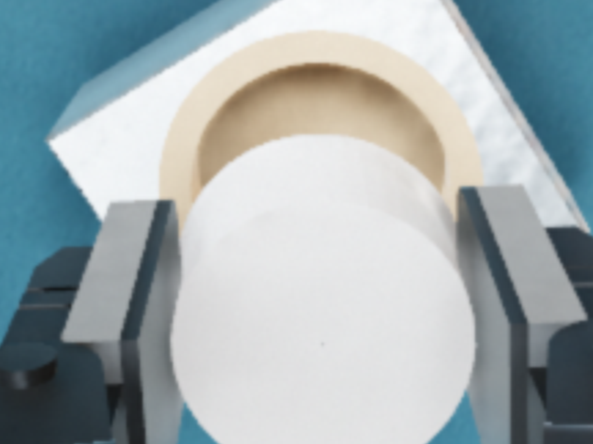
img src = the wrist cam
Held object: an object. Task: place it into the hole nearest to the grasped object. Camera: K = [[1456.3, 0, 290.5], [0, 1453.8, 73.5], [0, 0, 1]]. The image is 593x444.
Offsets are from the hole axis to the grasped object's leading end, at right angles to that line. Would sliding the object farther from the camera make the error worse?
Yes

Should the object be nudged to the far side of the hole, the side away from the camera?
No

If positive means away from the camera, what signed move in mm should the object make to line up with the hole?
-1.9 mm
